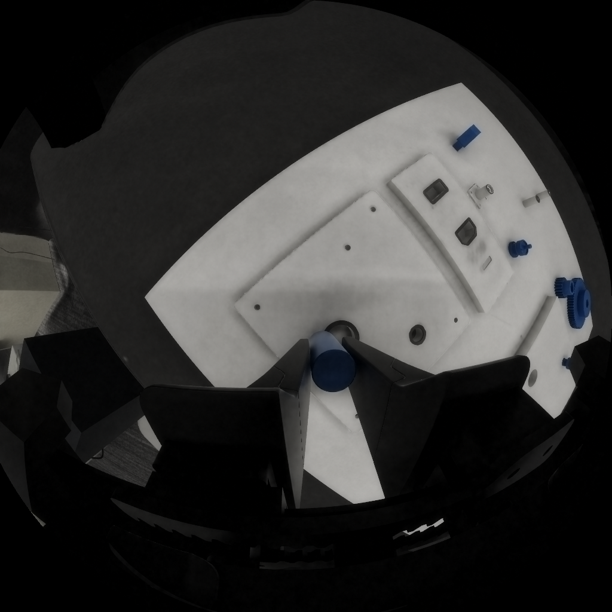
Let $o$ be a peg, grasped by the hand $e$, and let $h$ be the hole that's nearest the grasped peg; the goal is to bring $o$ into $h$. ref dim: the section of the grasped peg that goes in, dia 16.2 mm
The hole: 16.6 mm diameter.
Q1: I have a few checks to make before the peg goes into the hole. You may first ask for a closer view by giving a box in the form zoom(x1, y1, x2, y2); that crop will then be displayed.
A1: zoom(270, 320, 370, 420)
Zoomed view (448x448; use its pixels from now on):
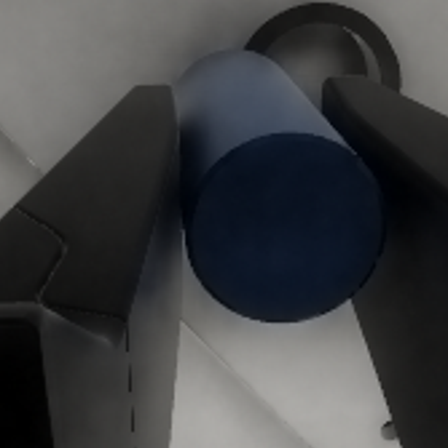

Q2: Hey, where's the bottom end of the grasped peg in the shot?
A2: (233, 111)

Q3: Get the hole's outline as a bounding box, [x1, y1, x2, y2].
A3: [253, 23, 381, 151]

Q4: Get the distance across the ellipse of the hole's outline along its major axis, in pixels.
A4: 132

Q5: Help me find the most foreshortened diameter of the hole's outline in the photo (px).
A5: 125

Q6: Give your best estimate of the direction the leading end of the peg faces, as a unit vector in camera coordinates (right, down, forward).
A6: [-0.03, -0.03, 1.00]

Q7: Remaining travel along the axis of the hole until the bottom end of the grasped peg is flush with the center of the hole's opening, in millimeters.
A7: Can't tell exactly when looking along the axis: probably 0 to 10 mm. A look from the side would settle it.

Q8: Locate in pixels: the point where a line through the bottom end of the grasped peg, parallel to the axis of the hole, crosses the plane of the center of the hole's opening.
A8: (231, 109)

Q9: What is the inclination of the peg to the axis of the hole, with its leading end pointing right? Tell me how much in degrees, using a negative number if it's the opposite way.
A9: 1

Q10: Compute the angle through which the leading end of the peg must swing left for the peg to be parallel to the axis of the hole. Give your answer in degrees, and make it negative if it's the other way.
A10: 1

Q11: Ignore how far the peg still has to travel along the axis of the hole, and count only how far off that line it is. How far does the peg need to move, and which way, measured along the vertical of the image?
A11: 3 mm toward the top
